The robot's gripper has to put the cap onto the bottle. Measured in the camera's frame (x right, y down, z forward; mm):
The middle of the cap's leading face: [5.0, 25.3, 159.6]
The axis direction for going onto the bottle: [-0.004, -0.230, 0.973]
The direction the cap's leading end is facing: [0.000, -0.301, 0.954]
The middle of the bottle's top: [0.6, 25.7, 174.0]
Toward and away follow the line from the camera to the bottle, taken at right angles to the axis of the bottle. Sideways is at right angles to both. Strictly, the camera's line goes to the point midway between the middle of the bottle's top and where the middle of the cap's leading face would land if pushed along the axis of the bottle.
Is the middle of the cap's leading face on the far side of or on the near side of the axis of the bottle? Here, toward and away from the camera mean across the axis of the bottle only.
near side
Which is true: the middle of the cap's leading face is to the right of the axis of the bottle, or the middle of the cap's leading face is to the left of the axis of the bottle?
right
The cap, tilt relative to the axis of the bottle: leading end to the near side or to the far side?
near side
